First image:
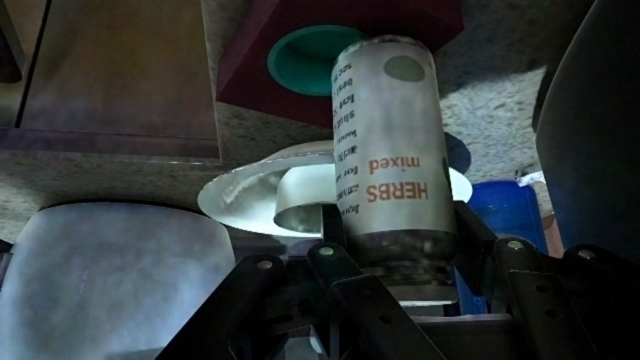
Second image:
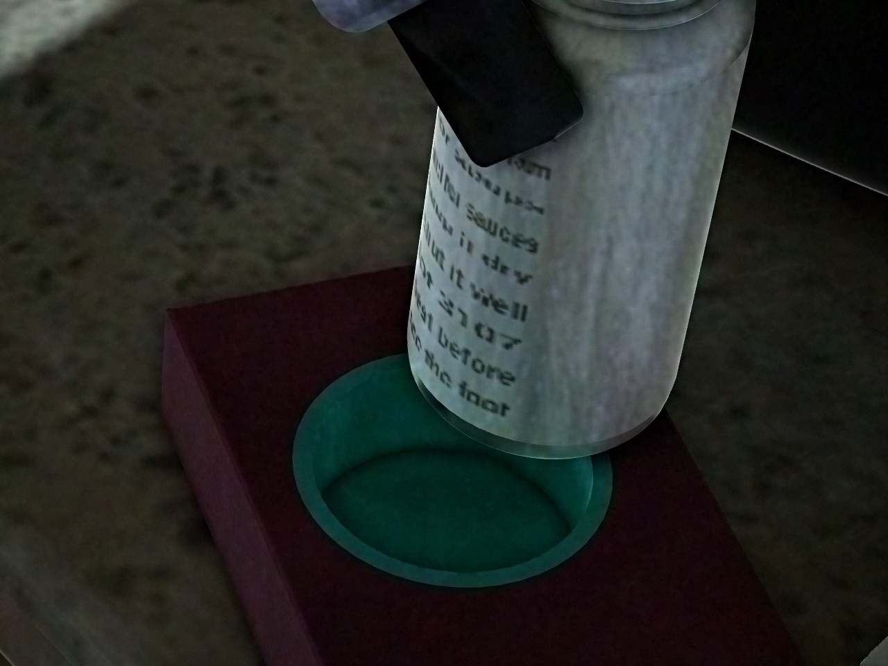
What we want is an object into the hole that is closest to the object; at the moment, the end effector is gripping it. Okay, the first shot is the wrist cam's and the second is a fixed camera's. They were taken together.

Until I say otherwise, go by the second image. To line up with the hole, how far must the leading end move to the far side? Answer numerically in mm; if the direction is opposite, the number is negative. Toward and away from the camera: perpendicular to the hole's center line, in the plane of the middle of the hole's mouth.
-23

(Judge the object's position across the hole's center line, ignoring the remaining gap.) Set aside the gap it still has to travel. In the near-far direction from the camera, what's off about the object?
It's too far from the camera.

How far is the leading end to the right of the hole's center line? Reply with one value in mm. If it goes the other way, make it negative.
12

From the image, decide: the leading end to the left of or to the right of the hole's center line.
right

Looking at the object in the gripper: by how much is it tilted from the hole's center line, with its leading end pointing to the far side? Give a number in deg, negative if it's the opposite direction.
1

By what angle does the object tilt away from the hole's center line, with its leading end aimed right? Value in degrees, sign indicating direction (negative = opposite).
-1

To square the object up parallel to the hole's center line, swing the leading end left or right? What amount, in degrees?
1° right
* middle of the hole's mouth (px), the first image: (324, 65)
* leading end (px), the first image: (381, 64)
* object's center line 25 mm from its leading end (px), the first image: (385, 112)
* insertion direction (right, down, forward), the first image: [-0.03, -0.94, 0.35]
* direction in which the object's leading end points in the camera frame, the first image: [-0.02, -0.94, 0.34]
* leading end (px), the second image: (538, 369)
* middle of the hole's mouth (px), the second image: (453, 465)
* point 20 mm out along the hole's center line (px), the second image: (465, 380)
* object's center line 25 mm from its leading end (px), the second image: (557, 264)
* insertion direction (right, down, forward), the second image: [-0.10, 0.71, 0.70]
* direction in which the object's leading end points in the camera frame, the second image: [-0.10, 0.70, 0.71]
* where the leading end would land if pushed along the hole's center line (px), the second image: (537, 378)
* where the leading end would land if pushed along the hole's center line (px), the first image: (380, 60)

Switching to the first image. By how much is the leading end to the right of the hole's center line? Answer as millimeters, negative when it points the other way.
26

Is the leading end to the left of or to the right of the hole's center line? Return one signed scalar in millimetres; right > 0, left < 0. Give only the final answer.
26

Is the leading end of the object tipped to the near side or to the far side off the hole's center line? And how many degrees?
1° to the near side
